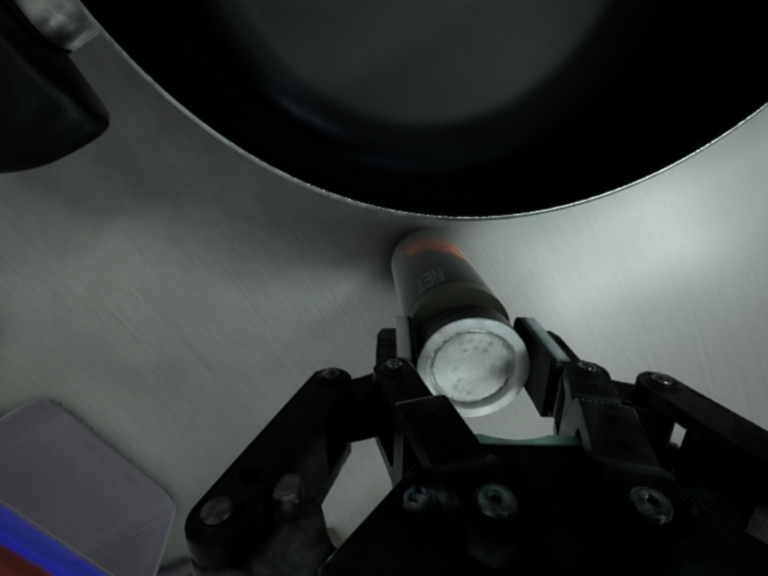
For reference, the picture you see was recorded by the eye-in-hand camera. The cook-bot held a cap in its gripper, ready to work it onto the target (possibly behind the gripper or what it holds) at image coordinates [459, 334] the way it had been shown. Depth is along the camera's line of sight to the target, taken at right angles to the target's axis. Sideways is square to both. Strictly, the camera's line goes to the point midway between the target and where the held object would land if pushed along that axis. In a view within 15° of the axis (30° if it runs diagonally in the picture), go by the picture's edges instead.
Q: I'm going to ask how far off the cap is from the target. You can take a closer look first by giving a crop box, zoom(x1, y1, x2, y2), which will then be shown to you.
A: zoom(320, 250, 540, 470)
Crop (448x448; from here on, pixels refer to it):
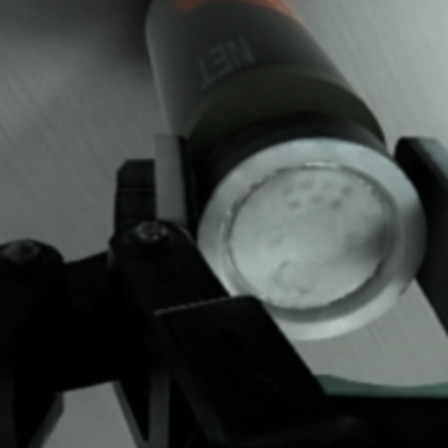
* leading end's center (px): (295, 209)
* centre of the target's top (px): (283, 172)
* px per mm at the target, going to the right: 5.2
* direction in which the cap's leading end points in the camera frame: [-0.01, -0.35, 0.94]
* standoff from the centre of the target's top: 5.1 mm
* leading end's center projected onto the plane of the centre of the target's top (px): (289, 195)
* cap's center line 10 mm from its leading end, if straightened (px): (308, 238)

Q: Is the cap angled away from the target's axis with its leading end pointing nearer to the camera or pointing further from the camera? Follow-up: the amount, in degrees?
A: further, 2°

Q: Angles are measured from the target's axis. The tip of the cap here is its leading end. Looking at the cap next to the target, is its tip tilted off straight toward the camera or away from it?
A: Its tip is tilted off away from the camera.

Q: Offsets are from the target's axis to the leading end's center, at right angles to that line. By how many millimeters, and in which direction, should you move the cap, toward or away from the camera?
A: 5.3 mm toward the camera

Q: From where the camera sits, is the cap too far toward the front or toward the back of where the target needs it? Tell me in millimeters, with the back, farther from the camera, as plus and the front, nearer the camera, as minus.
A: +5.3 mm
